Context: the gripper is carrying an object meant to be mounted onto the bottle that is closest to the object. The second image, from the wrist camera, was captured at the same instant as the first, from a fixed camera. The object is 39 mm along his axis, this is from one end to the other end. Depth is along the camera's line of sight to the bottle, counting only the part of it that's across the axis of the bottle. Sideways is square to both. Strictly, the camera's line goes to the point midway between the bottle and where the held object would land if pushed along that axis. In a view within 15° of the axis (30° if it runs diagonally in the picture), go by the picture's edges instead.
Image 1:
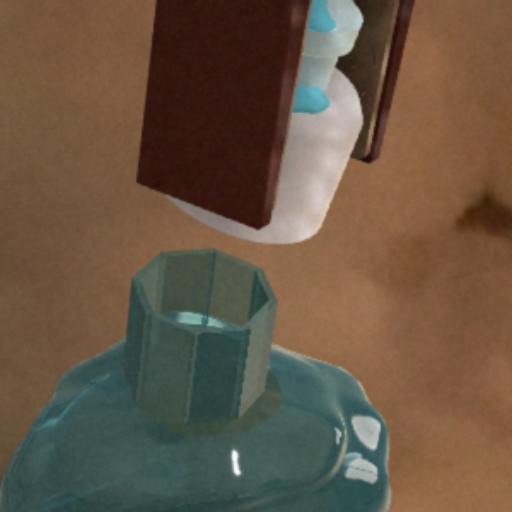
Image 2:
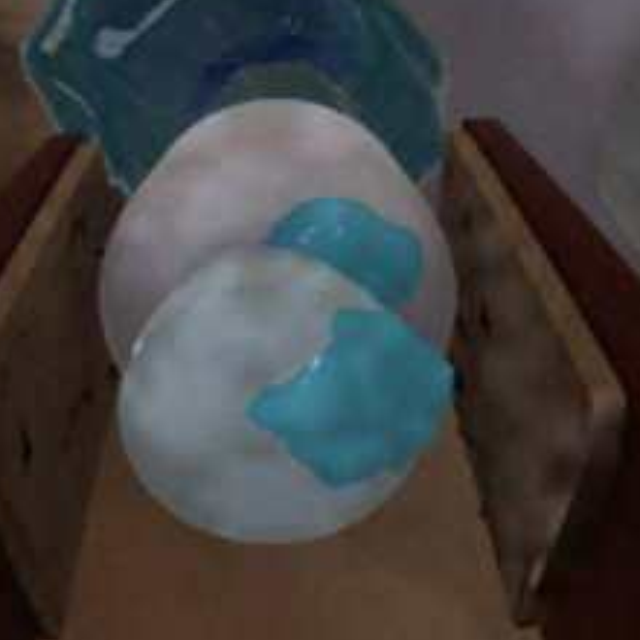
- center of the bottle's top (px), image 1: (204, 289)
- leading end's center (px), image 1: (237, 190)
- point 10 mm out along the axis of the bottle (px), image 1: (210, 243)
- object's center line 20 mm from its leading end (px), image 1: (277, 91)
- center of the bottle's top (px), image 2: (304, 180)
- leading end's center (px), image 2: (277, 239)
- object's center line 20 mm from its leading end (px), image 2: (277, 309)
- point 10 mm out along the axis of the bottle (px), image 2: (321, 209)
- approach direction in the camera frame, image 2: [-0.19, -0.49, 0.85]
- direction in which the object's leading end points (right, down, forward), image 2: [-0.02, -0.36, 0.93]
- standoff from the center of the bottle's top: 17.6 mm
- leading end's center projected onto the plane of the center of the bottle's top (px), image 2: (253, 182)
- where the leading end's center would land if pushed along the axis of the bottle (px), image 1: (227, 272)

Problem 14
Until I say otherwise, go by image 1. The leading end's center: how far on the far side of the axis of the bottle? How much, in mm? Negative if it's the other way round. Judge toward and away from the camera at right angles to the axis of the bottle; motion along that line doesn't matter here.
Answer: 5.8

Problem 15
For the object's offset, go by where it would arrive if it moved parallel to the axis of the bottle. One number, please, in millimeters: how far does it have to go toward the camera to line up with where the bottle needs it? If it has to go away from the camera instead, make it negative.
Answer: +5.8 mm

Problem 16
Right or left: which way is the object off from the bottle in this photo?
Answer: It's off to the right.

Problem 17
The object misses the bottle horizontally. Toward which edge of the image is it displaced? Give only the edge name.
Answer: right

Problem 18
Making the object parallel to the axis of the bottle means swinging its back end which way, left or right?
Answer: left

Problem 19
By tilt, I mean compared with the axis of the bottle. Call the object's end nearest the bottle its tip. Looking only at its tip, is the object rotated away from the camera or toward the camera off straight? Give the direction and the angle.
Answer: Toward the camera, 5°

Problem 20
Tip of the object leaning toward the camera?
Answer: Yes

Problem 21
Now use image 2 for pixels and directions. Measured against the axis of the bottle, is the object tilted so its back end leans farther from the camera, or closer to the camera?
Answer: closer
